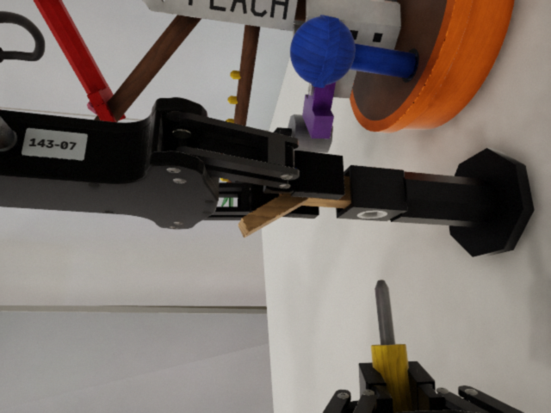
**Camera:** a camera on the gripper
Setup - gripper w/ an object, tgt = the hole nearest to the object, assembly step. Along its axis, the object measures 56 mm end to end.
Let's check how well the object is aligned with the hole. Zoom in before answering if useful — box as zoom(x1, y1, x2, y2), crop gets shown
zoom(280, 150, 470, 340)
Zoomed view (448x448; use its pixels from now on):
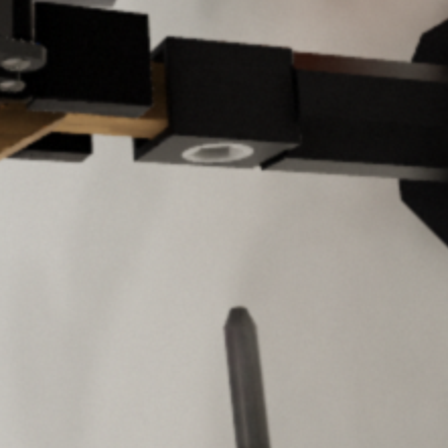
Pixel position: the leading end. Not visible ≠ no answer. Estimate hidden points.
[238, 307]
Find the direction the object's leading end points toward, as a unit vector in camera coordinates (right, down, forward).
[-0.03, -0.95, 0.30]
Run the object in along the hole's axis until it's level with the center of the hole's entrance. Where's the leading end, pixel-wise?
[227, 160]
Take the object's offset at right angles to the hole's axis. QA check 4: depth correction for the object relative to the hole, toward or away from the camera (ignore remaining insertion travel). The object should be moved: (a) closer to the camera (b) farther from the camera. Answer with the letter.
a
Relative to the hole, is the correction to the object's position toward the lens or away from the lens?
Toward the lens
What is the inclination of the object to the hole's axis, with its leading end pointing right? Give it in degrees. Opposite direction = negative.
-2
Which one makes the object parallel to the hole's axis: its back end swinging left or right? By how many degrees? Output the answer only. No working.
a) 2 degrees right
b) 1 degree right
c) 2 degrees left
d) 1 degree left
c
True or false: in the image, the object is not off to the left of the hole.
True
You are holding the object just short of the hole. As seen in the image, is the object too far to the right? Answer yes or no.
Yes
